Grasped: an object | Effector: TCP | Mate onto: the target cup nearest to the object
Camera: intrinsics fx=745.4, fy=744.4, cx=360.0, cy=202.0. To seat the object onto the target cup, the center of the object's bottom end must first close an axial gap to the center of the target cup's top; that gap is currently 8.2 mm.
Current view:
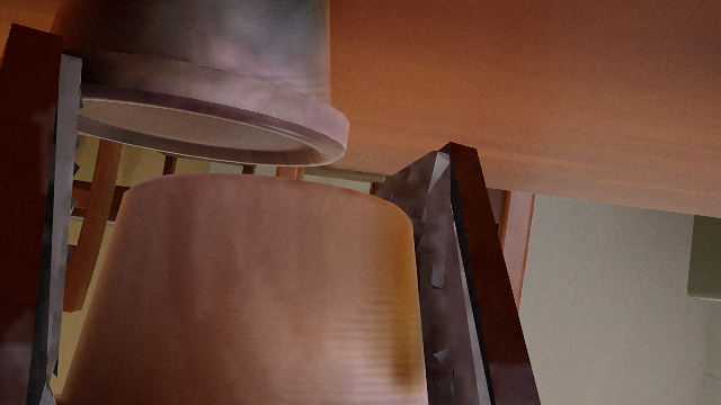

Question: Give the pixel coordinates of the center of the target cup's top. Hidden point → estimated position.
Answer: (184, 136)
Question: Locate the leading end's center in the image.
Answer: (271, 205)
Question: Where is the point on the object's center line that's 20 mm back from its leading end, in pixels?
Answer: (251, 398)
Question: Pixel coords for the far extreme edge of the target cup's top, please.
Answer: (188, 157)
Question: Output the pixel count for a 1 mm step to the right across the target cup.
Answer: 8.1
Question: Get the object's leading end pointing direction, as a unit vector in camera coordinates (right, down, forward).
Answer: [0.08, -0.98, 0.20]
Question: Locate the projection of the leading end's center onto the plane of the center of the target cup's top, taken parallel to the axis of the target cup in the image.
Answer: (282, 130)
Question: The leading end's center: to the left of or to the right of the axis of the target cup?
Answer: Right
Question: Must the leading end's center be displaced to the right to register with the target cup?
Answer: No
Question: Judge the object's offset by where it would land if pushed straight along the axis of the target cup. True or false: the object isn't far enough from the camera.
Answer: True
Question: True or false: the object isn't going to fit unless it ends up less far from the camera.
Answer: False
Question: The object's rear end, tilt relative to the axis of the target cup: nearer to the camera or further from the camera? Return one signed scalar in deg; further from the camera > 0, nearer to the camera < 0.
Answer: -7
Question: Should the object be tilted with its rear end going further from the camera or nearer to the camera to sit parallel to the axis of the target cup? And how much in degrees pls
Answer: Further, 7°
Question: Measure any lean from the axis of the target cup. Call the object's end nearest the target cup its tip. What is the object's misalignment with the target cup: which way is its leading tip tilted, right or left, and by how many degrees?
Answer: Left, 2 degrees
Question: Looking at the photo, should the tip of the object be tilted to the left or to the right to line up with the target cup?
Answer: To the right.
